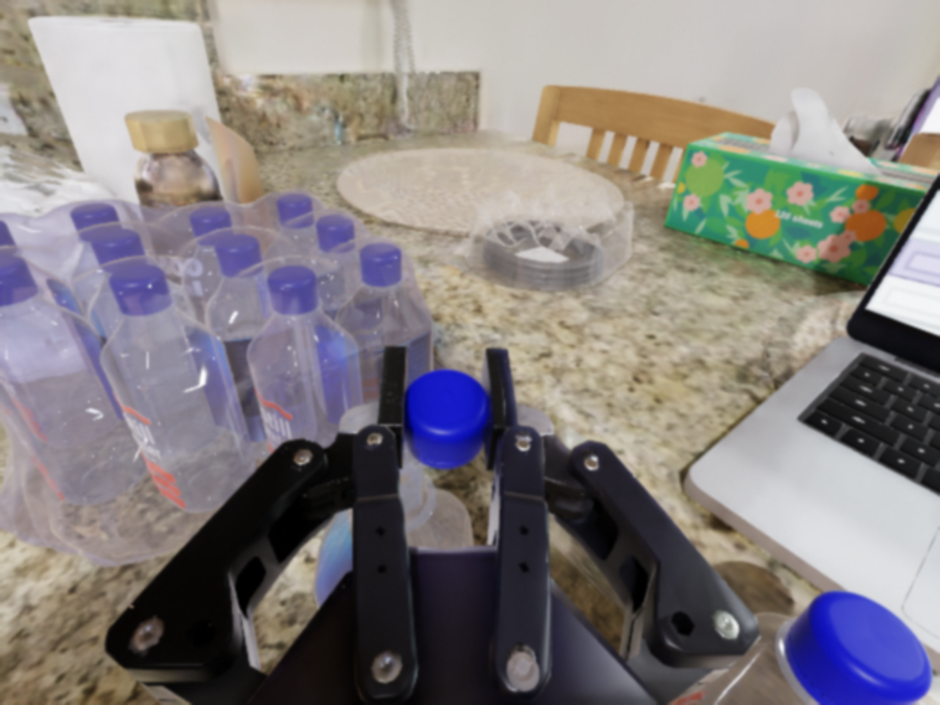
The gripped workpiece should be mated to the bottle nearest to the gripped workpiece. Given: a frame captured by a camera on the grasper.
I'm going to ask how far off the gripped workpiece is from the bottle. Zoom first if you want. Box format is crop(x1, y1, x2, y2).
crop(330, 290, 570, 530)
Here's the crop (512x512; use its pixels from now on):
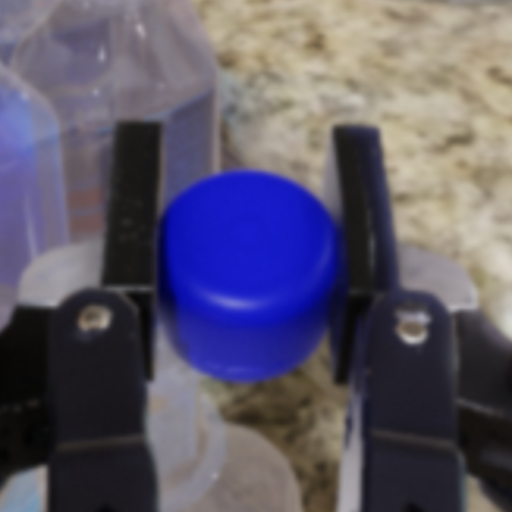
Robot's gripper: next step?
Swing the gripped workpiece's back end 14° to the far side, pivoting on its leading end. Move the gripped workpiece 19 mm left and 2 mm to the near side. Then guide it straight on.
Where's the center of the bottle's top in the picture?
[132, 369]
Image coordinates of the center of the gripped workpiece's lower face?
[244, 304]
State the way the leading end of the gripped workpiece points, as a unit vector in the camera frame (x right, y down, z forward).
[-0.07, 0.66, 0.75]
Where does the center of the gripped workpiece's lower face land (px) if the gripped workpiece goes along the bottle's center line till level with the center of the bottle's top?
[242, 357]
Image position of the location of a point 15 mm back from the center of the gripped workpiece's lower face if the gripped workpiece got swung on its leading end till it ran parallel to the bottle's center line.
[246, 236]
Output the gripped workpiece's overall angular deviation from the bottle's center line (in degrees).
14
